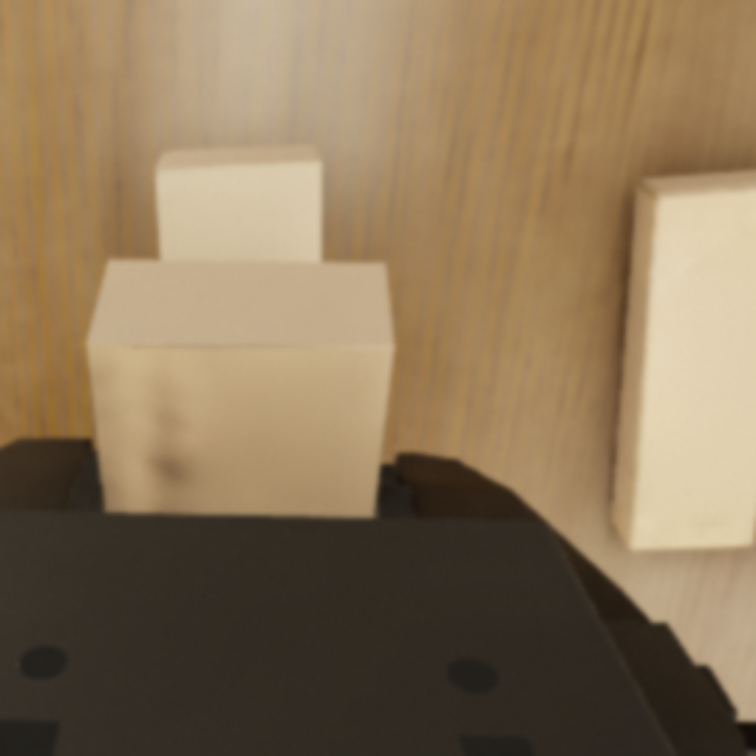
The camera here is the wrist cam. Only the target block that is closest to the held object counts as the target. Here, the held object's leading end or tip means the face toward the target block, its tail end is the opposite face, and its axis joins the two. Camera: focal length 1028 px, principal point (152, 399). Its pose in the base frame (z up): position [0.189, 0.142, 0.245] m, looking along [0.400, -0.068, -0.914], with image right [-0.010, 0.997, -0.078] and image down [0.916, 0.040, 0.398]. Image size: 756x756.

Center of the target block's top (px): (241, 326)
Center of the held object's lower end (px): (237, 478)
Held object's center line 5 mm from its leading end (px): (237, 508)
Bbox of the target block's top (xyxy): [152, 159, 323, 471]
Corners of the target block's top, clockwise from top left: (152, 167), (323, 159), (321, 468), (170, 471)
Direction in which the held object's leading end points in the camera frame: [0.07, -0.63, 0.77]
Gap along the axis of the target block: 76 mm
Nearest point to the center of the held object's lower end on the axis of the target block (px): (242, 534)
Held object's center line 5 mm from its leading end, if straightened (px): (237, 498)
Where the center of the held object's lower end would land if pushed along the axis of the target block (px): (238, 287)

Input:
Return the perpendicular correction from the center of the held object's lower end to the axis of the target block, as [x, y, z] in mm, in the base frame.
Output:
[7.7, 0.9, 0.0]

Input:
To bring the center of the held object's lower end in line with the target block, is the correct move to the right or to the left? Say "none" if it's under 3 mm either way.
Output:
none

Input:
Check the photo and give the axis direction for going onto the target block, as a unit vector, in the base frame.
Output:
[0.00, 0.00, -1.00]

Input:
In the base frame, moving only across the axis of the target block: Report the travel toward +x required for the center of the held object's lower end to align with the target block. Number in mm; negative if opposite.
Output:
8

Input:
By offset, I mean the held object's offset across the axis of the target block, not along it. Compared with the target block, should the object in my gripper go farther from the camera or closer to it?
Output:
It should go farther from the camera.

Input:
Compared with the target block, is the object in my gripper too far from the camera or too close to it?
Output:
It's too close to the camera.

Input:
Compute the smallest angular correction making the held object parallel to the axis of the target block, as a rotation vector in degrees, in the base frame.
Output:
[0, -15, 0]

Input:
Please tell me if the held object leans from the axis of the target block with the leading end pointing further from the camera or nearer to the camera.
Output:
Nearer

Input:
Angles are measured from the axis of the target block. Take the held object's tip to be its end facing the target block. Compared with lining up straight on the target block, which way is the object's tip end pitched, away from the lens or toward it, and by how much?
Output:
Toward the lens, 15°

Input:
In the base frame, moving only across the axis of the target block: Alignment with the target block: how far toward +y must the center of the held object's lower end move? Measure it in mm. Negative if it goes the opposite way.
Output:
1

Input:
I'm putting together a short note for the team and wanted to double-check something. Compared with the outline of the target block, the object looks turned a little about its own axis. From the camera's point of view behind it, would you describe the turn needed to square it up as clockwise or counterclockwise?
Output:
Counterclockwise

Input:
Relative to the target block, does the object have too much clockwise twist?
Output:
Yes.
